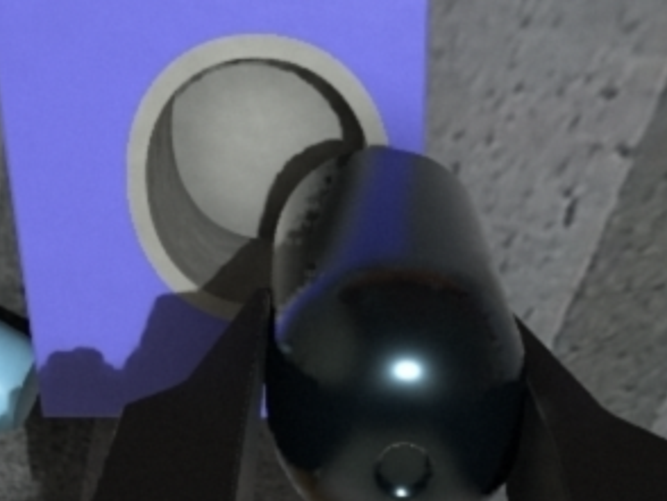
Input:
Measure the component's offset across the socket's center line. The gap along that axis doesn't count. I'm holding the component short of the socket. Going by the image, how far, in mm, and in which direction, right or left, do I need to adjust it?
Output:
18.0 mm, left
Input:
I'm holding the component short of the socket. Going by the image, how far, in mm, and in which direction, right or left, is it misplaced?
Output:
18.0 mm, right
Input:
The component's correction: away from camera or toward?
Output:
Toward the camera.
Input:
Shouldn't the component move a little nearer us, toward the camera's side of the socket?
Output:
Yes
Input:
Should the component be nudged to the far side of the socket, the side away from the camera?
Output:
No
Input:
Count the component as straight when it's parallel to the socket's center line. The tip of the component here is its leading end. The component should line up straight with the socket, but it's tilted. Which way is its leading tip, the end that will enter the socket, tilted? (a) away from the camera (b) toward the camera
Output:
b
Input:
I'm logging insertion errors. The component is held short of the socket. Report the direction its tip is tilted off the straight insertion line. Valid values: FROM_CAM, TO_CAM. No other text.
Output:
TO_CAM
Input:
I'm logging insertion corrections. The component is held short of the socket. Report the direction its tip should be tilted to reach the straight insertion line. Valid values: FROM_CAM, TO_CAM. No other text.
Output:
FROM_CAM
